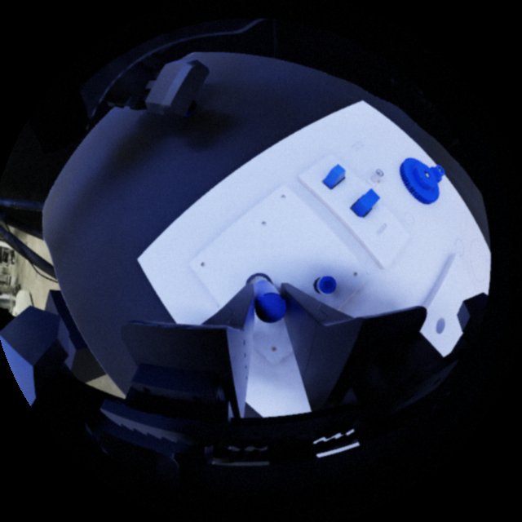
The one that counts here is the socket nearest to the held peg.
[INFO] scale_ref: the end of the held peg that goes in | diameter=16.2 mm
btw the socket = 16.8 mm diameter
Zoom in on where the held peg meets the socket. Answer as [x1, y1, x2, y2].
[220, 230, 320, 330]
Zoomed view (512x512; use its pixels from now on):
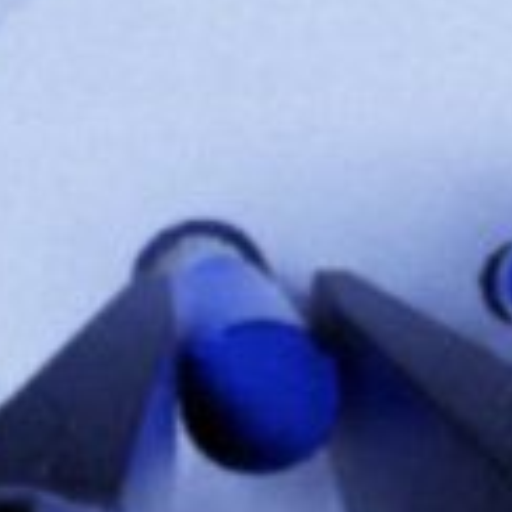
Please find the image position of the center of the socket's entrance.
(200, 291)
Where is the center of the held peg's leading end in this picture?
(222, 308)
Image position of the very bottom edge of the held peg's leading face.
(221, 361)
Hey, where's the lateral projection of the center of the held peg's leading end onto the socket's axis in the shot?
(198, 291)
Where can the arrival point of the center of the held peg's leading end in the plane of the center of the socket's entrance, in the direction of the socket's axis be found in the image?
(224, 308)
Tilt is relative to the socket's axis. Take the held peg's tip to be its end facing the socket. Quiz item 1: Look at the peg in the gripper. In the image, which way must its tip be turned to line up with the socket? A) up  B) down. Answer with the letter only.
B
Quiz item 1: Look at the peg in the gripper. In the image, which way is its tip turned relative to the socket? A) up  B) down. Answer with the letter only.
A
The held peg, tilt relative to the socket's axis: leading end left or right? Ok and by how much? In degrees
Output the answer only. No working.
7° left
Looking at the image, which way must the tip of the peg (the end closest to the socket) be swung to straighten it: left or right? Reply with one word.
right
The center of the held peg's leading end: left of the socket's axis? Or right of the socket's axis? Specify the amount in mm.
3.6 mm right
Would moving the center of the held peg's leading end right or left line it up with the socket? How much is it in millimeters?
3.6 mm left
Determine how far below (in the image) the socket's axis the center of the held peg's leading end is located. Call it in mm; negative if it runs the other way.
2.6
